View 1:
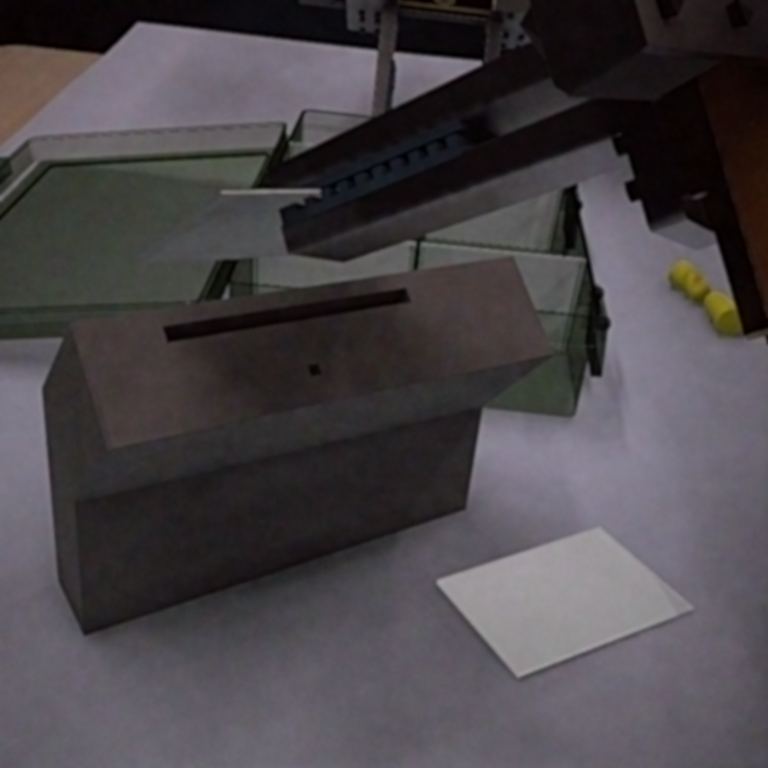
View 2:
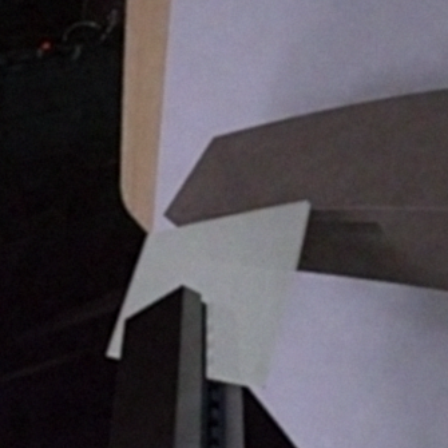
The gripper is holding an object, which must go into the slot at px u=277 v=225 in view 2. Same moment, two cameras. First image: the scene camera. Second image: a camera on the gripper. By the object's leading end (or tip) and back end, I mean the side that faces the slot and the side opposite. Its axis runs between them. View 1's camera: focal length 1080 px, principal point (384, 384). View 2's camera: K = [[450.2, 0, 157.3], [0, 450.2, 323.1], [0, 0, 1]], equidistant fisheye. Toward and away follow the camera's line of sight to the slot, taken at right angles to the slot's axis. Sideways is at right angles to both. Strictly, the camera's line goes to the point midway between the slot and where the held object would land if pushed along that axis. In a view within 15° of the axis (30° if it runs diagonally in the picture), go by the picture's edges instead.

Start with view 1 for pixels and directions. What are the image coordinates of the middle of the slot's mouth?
(294, 313)
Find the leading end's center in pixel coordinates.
(256, 255)
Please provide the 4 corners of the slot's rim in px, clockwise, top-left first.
(161, 326), (406, 287), (411, 302), (167, 343)
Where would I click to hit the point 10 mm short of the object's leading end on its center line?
(279, 240)
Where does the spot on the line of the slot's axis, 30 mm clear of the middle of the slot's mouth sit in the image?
(344, 253)
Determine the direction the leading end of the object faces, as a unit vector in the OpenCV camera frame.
[-0.60, 0.23, 0.77]
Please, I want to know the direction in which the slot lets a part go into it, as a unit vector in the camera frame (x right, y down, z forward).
[-0.42, 0.37, 0.83]
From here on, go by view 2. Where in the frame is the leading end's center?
(214, 220)
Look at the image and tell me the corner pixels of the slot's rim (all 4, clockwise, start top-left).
(202, 222), (377, 222), (385, 234), (210, 230)
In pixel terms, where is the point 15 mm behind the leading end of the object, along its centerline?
(199, 272)
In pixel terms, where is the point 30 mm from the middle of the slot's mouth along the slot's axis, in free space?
(224, 322)
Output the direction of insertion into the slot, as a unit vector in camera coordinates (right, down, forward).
[0.51, -0.85, 0.12]
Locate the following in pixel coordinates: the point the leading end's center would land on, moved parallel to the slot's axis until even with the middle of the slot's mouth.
(227, 197)
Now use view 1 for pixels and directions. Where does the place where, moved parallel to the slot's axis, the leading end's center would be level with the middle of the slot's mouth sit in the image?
(246, 270)
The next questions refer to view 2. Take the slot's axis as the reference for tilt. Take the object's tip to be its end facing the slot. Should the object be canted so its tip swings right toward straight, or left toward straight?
Right
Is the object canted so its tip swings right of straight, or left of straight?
Left
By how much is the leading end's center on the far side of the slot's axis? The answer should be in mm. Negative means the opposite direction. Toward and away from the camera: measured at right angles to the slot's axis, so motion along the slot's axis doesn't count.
0.0
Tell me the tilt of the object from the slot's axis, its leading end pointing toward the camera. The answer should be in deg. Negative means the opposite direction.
-1.8
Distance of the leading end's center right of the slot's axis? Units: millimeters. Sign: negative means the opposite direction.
-15.2
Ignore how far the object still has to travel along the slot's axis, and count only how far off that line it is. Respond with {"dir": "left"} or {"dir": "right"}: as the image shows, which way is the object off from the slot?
{"dir": "left"}
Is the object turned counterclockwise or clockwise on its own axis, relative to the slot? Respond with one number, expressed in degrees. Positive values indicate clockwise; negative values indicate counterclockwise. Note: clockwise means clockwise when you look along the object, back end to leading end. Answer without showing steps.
+0.6
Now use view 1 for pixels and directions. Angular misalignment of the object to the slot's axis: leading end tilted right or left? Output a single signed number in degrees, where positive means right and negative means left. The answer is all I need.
-13.5
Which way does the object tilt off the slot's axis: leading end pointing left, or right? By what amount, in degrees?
left, 13.5 deg
